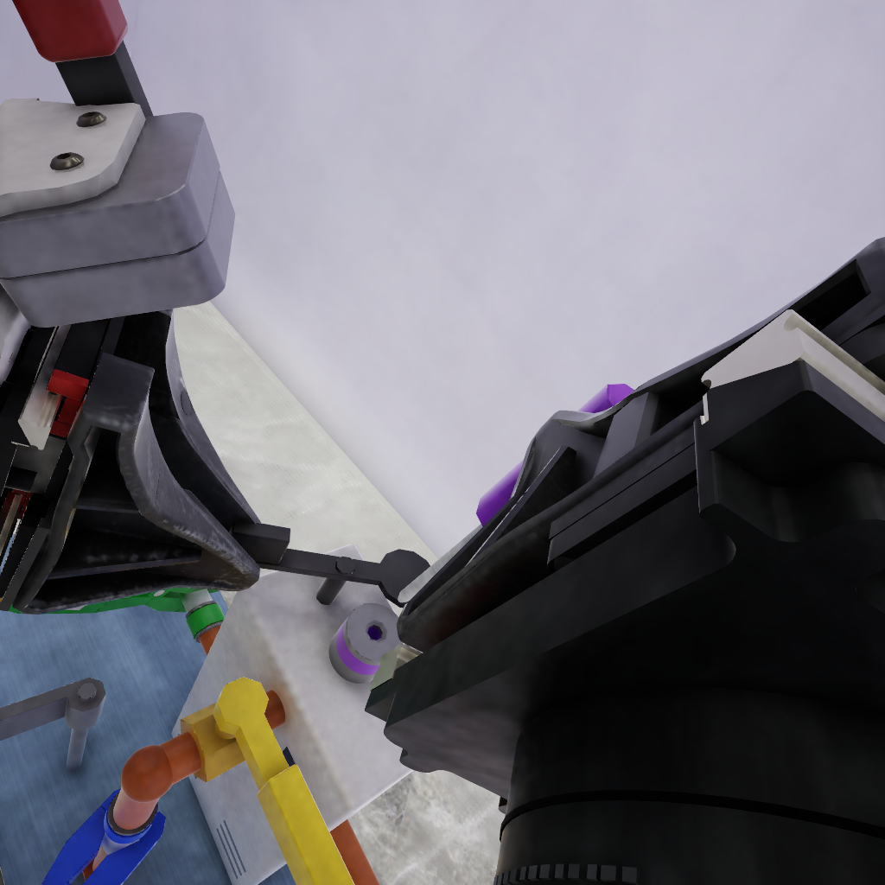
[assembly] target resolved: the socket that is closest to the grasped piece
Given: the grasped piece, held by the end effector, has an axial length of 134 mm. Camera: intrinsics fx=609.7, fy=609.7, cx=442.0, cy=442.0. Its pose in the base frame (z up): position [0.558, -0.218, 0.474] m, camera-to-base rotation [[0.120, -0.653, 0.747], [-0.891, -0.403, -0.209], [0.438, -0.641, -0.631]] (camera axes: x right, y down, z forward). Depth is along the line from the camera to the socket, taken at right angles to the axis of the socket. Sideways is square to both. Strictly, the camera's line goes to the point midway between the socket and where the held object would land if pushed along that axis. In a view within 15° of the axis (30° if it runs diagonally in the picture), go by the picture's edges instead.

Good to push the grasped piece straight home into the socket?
Not yet. Tilt the grasped piece's rear end 6 deg left, pivoting on its bottom. Shift the grasped piece 0.001 m right and 0.002 m farther from the camera. Then guide it straight in.
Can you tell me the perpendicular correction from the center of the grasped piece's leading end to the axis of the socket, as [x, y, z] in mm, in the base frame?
[1.6, -1.4, 0.0]
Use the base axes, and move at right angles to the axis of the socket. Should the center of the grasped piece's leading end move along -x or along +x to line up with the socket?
+x
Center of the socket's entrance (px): [376, 631]
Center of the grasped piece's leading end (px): [400, 599]
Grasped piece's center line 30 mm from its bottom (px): [437, 569]
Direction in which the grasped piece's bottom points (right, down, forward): [-0.51, 0.55, 0.66]
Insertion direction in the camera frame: [-0.44, 0.64, 0.63]
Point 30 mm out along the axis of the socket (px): [403, 598]
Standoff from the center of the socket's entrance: 0.031 m
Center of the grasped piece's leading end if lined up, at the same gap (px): [404, 597]
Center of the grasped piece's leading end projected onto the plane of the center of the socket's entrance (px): [372, 633]
